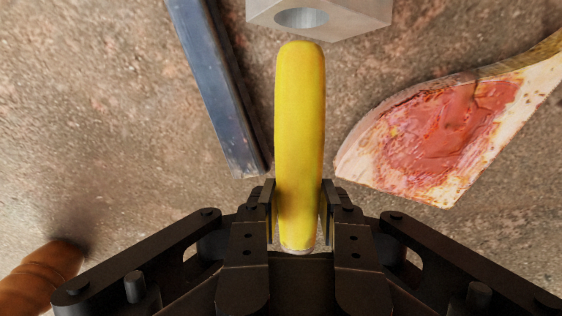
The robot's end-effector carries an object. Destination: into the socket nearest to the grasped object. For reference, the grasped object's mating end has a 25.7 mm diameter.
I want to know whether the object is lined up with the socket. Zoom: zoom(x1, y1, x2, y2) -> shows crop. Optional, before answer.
zoom(120, 0, 420, 300)
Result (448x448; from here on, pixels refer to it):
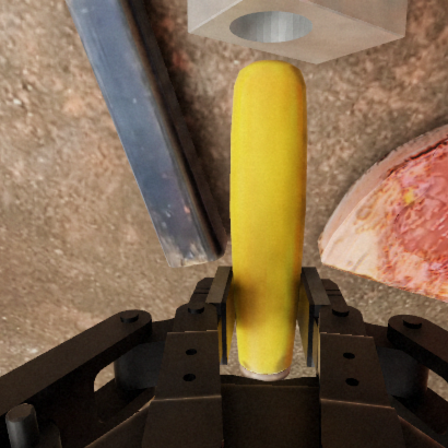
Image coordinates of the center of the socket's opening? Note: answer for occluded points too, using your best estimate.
(270, 28)
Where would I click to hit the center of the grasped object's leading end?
(270, 63)
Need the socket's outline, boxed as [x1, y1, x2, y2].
[229, 11, 312, 42]
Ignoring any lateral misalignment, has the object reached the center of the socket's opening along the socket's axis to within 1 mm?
No
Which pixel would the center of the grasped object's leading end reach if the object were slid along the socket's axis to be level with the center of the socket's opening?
(271, 25)
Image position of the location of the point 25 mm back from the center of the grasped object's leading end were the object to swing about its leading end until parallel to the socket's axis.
(268, 138)
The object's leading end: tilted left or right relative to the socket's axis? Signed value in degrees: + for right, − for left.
0
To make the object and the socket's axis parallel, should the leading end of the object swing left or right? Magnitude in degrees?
0°
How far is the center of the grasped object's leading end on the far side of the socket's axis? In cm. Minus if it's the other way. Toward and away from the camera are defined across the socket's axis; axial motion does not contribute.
-0.2
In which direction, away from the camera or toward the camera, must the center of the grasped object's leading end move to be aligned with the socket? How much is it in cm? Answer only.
0.2 cm away
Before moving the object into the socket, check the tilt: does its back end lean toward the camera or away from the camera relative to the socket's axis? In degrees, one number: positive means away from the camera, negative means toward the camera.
3
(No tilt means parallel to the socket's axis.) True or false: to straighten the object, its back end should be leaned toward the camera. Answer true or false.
true
